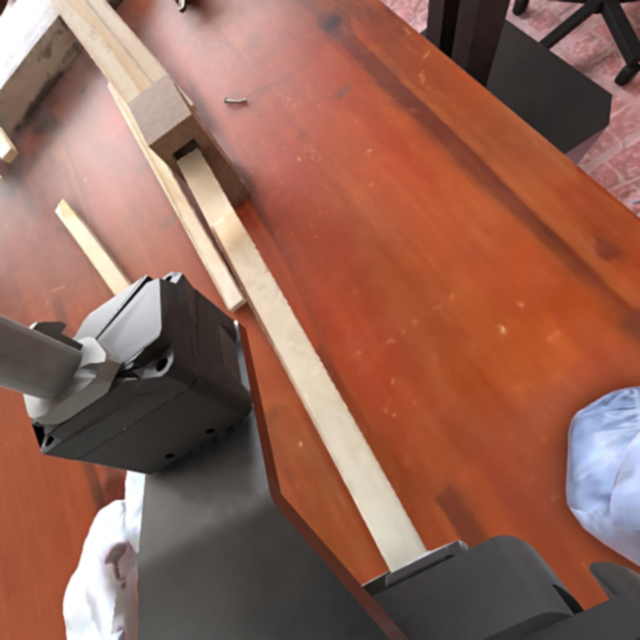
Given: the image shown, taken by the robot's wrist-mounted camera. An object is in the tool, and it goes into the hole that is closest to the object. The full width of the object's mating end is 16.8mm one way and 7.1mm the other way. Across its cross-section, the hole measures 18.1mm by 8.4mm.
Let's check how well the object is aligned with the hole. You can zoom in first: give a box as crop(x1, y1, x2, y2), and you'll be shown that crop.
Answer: crop(140, 100, 240, 200)
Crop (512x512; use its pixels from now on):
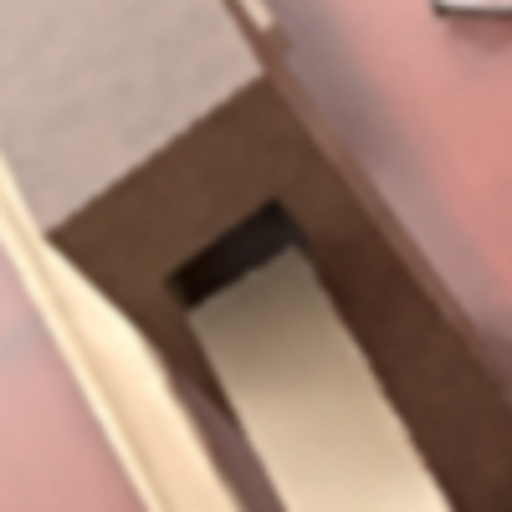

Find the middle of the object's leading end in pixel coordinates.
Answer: (252, 295)

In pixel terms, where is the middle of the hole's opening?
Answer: (238, 265)

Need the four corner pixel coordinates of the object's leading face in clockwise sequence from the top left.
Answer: (181, 308), (295, 242), (321, 282), (211, 346)

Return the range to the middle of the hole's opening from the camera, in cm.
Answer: 23.4 cm

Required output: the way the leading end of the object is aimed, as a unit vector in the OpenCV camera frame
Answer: [-0.49, -0.82, 0.30]

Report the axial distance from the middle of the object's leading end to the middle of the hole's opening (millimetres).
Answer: 0.8

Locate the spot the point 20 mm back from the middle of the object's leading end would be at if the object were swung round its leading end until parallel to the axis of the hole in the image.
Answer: (310, 401)

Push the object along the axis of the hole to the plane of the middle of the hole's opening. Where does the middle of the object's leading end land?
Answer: (250, 291)

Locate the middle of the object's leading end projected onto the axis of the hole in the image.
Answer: (241, 269)

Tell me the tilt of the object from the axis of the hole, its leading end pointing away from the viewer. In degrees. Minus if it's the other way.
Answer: -0.8

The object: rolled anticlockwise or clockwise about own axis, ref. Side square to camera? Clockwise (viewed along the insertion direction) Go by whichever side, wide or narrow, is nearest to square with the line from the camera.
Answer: anticlockwise

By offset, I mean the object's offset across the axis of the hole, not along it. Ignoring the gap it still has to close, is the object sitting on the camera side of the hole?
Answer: No

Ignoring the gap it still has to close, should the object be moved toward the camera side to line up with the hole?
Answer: Yes
